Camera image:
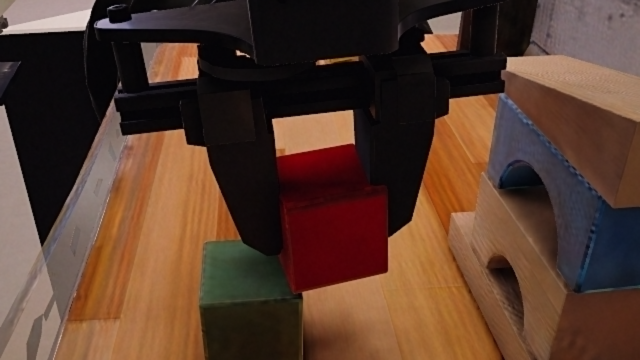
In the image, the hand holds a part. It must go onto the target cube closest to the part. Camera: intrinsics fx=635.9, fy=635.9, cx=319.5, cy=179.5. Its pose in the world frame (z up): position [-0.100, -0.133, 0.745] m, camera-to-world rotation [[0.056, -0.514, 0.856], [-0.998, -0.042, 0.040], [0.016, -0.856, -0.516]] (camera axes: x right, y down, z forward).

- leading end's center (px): x=326, y=255
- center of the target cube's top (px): x=250, y=267
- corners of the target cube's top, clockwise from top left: x=202, y=239, x=295, y=234, x=304, y=298, x=197, y=304
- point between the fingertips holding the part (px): x=324, y=225
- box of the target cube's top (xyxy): [197, 234, 304, 304]
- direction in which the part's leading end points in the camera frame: [0.05, 0.87, 0.50]
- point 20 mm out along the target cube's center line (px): x=247, y=211
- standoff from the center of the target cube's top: 2.6 mm
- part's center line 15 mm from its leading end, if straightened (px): x=328, y=214
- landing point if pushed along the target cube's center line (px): x=326, y=262
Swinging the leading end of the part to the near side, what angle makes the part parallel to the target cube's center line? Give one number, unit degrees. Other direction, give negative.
-1
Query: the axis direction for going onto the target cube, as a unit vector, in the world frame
[0.00, 0.00, -1.00]
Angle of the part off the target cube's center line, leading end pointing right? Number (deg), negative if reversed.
4
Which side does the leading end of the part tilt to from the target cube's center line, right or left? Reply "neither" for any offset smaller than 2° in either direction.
right
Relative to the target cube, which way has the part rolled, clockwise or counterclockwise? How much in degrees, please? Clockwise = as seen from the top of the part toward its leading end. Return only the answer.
counterclockwise, 10°
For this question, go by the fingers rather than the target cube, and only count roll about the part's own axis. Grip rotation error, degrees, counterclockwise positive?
+8°
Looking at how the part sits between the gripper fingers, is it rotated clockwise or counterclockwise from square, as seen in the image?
Counterclockwise
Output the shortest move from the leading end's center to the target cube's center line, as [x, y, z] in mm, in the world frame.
[-3.9, 22.8, 0.0]
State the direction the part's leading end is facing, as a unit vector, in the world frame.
[-0.02, -0.07, -1.00]
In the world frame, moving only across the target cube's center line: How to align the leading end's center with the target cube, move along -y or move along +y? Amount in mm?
+y, 22.8 mm
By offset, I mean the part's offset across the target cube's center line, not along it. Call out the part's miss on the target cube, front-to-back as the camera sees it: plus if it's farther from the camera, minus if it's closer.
+1.4 mm
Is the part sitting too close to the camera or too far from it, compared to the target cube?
Too far
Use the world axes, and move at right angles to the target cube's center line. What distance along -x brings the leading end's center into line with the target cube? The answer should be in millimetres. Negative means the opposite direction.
3.9
